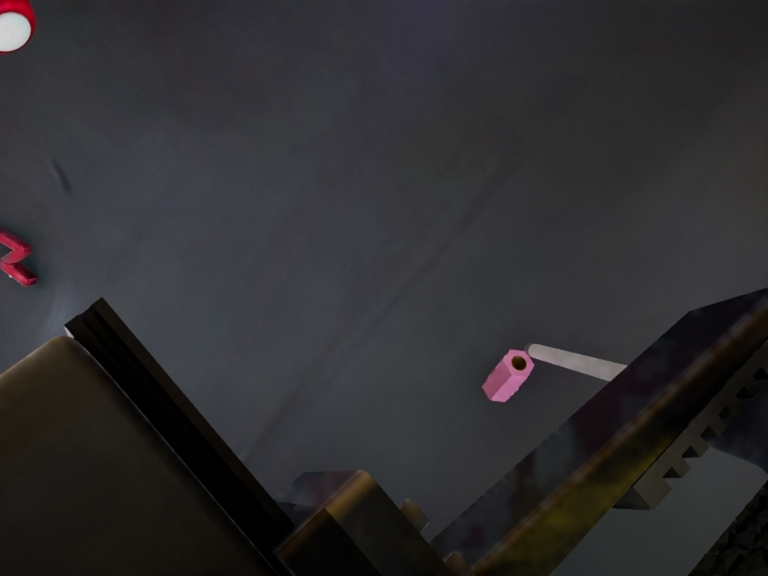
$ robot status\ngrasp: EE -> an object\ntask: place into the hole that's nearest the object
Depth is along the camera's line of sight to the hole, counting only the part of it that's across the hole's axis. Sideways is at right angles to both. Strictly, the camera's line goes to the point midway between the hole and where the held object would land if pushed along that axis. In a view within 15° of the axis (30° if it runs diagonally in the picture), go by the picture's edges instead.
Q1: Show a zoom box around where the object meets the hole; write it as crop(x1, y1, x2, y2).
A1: crop(480, 280, 580, 380)
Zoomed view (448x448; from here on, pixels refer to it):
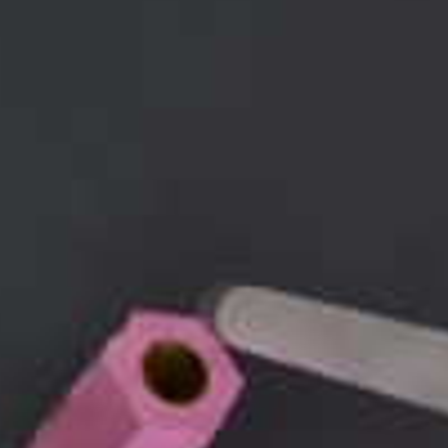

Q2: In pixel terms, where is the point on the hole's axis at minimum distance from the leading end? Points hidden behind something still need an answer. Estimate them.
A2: [228, 311]

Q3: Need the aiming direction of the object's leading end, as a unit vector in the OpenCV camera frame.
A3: [-0.06, 0.01, 1.00]

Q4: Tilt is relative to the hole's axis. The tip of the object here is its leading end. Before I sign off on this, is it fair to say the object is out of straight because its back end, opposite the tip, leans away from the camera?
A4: No

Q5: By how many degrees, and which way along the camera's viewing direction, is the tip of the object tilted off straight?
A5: 28° away from the camera

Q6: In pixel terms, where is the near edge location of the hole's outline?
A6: [155, 394]

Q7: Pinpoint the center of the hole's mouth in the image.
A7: [174, 372]

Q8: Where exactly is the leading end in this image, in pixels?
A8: [207, 306]

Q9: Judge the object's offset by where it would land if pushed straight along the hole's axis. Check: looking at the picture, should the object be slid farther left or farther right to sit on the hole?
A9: Farther right

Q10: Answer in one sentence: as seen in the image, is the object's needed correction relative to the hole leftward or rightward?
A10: Its needed correction is rightward.

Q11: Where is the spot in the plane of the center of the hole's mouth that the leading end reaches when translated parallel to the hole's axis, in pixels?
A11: [153, 368]

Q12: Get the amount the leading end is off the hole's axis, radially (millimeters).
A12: 1.8 mm
